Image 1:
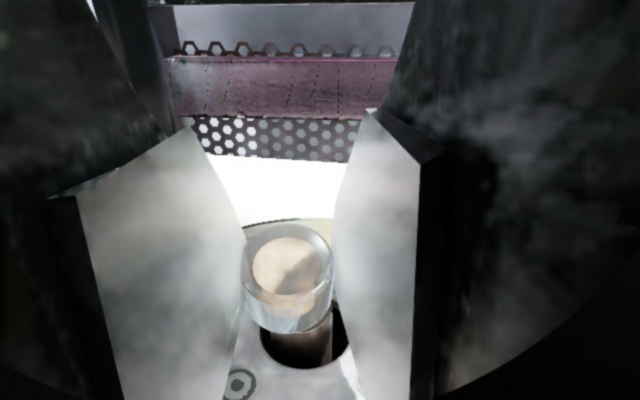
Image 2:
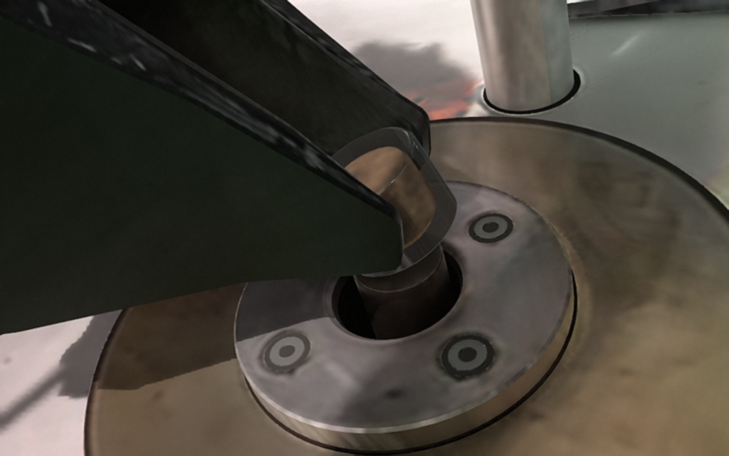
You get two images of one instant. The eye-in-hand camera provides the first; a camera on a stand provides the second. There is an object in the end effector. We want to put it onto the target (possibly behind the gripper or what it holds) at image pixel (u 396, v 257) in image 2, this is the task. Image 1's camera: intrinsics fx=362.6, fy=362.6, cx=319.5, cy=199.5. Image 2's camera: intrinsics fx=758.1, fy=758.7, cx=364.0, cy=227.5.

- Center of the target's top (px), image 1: (300, 307)
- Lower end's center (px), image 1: (288, 292)
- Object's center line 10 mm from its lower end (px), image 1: (287, 273)
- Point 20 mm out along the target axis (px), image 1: (297, 251)
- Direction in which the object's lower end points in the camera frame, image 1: [-0.03, 0.68, 0.73]
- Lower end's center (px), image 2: (402, 230)
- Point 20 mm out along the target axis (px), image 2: (371, 178)
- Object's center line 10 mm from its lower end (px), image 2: (375, 195)
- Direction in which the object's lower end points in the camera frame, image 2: [0.53, 0.68, 0.51]
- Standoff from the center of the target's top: 4.3 mm
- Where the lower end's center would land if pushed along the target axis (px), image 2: (407, 246)
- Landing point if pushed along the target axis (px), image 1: (289, 303)
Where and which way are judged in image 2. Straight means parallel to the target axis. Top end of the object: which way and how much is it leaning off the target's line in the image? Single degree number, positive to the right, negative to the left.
-17°
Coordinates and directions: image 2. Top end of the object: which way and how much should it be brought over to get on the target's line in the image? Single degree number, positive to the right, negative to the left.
17°
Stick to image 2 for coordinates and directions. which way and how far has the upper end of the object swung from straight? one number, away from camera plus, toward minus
+5°
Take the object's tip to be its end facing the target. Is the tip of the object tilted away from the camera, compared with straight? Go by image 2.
No
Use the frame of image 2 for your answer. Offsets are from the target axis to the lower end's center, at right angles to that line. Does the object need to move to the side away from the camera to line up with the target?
No
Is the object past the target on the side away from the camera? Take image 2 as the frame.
Yes
